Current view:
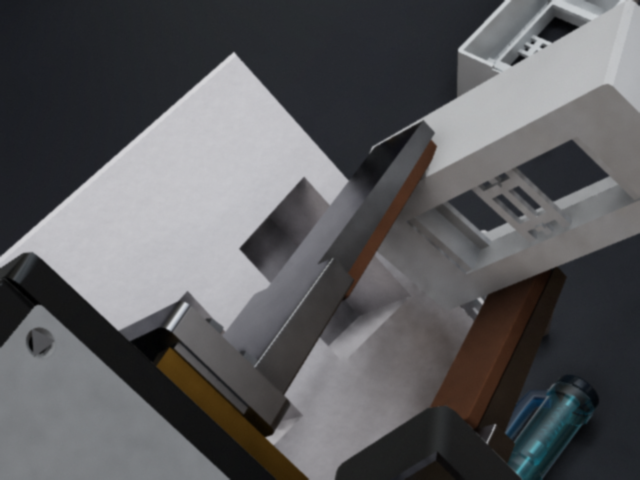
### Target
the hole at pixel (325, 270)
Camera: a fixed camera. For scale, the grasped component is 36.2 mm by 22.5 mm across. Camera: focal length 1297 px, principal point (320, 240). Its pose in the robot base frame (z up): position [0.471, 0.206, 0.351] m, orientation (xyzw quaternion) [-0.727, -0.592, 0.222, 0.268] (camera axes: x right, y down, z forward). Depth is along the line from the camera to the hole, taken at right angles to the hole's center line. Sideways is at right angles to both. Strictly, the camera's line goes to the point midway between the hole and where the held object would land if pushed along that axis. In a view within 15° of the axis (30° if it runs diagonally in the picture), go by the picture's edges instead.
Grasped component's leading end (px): (408, 231)
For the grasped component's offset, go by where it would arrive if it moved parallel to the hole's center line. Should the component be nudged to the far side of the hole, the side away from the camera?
No
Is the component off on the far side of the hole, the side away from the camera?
Yes
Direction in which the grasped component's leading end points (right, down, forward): [-0.60, 0.31, 0.73]
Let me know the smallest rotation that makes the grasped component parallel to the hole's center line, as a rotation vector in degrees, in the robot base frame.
[11, 4, -8]
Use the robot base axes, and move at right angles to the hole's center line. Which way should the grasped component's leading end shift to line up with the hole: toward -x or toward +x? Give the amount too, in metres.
0.0059 m +x
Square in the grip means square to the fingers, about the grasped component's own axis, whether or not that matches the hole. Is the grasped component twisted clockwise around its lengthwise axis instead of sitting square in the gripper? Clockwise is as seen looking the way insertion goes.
No
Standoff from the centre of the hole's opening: 0.0178 m
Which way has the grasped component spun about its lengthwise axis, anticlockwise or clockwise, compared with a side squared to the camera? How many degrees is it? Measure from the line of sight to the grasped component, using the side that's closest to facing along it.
31 degrees anticlockwise
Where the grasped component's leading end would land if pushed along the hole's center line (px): (374, 248)
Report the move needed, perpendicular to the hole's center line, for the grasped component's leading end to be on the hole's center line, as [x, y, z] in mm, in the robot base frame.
[5.9, -13.3, 1.9]
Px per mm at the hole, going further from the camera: 3.7
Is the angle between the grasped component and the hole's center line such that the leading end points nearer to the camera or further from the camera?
Nearer
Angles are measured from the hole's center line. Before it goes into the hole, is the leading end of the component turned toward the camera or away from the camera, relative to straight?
toward
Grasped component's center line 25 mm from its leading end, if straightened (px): (464, 204)
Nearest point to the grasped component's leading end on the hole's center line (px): (358, 254)
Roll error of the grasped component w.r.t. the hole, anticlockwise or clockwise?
Anticlockwise
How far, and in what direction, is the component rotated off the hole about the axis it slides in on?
13 degrees counterclockwise
